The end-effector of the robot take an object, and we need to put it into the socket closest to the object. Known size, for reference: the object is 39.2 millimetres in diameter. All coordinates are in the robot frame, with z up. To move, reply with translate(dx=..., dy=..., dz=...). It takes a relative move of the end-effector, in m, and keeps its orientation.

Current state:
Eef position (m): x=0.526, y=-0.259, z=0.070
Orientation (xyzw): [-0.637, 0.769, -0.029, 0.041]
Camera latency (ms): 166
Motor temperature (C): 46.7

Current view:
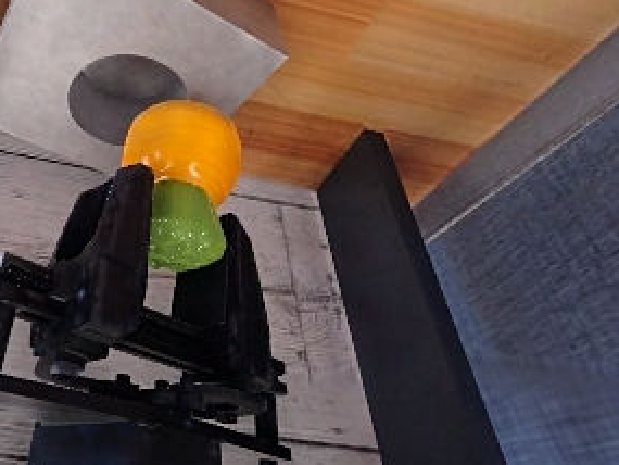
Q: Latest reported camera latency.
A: 166 ms

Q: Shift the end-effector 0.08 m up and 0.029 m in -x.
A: translate(dx=-0.029, dy=0.000, dz=0.080)
